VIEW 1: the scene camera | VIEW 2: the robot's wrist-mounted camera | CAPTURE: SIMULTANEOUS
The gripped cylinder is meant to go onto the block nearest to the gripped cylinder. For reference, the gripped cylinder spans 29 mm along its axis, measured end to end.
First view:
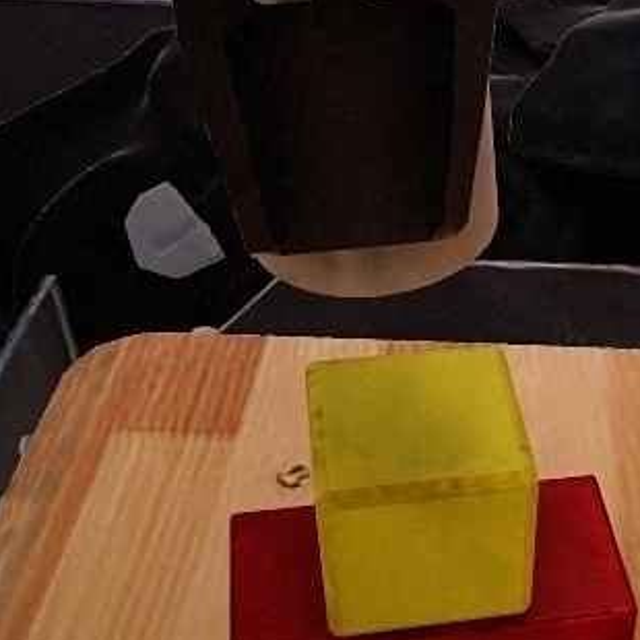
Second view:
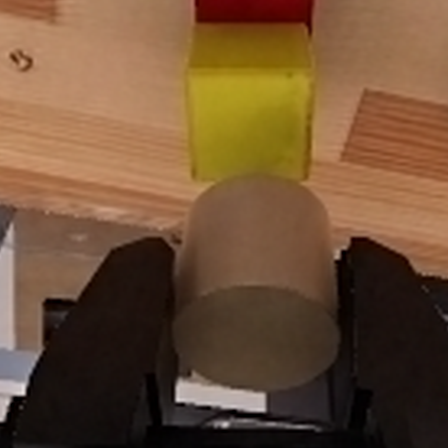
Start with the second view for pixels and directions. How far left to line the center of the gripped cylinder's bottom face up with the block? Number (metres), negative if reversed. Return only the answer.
0.002

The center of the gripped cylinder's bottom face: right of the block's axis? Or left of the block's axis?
Right

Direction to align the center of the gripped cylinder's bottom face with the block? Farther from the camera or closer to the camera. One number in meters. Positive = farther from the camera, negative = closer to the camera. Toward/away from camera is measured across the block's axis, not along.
-0.004

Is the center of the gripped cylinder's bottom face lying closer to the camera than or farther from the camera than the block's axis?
Farther

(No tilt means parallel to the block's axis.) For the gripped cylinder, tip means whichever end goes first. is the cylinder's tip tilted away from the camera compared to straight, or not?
no

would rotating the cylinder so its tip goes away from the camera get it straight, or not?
yes
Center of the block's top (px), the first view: (416, 412)
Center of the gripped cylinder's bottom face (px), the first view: (376, 226)
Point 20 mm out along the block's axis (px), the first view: (411, 295)
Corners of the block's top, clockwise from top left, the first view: (304, 358), (501, 338), (540, 471), (317, 499)
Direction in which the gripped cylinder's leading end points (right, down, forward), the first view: [0.03, 0.76, 0.65]
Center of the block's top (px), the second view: (249, 132)
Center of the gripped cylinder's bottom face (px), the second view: (257, 230)
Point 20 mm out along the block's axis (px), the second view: (247, 179)
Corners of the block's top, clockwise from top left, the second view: (182, 73), (314, 71), (308, 184), (191, 185)
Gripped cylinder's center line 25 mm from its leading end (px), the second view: (256, 325)
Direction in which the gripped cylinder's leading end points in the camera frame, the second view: [0.03, -0.71, 0.71]
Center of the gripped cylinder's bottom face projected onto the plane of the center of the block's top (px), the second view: (258, 147)
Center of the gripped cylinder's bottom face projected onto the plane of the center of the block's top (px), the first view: (389, 425)
